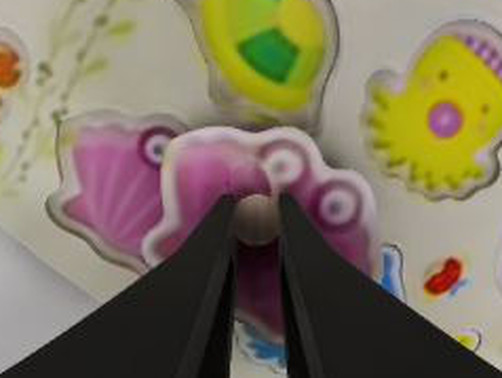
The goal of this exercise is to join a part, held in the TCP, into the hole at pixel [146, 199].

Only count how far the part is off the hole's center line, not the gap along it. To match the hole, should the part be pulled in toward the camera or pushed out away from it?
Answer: Pushed out
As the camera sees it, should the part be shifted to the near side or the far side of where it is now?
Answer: the far side
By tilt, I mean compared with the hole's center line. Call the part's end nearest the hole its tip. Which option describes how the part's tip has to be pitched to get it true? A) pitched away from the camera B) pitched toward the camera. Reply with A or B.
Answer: B
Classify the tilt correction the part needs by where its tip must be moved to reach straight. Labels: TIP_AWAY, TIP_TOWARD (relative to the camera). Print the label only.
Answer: TIP_TOWARD
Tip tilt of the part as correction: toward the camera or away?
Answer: As correction, the tip should be tilted 20.6° toward the camera.
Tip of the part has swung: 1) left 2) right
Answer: 2
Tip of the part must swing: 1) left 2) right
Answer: 1
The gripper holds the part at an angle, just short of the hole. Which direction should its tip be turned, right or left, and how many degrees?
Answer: Left, 5.7 degrees
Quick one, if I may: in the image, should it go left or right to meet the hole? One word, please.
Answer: left
